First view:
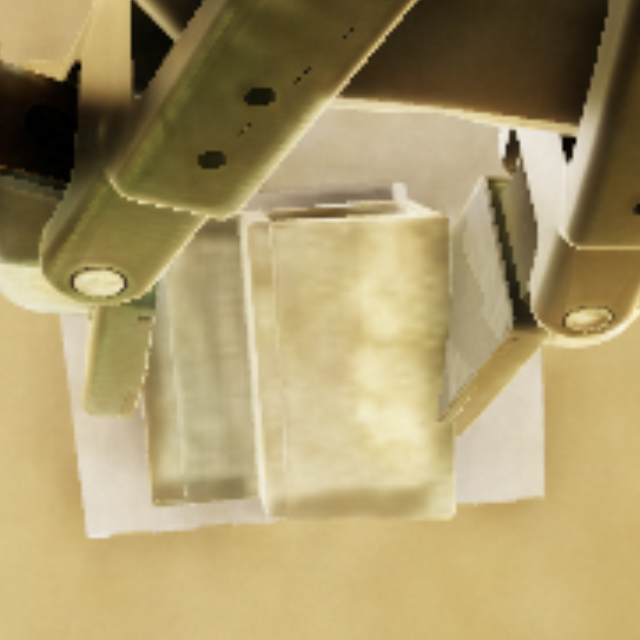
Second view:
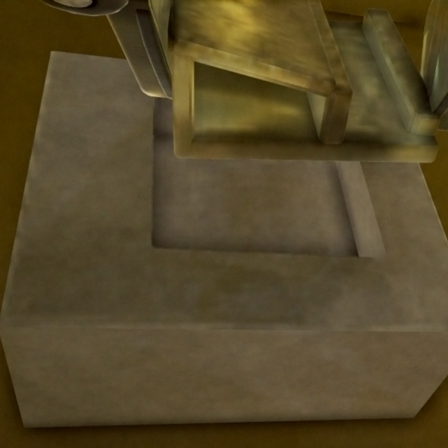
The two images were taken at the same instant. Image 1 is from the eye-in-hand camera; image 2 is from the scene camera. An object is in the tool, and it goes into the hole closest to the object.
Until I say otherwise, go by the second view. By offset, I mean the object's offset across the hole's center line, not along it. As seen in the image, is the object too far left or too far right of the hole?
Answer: Too far right
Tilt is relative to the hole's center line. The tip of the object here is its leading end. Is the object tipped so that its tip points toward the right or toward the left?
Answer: Its tip points toward the right.
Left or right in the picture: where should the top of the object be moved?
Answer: Right
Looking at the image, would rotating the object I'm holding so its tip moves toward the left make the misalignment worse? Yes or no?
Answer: No
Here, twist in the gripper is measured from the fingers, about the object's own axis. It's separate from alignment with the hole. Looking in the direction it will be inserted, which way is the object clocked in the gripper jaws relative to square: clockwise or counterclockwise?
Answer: Counterclockwise
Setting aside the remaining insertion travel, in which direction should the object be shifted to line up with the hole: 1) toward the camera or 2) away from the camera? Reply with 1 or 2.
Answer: 1
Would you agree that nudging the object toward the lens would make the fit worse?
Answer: No
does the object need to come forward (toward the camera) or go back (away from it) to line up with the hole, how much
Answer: forward, 1.2 mm
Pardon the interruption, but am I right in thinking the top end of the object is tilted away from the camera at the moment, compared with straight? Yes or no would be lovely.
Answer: Yes
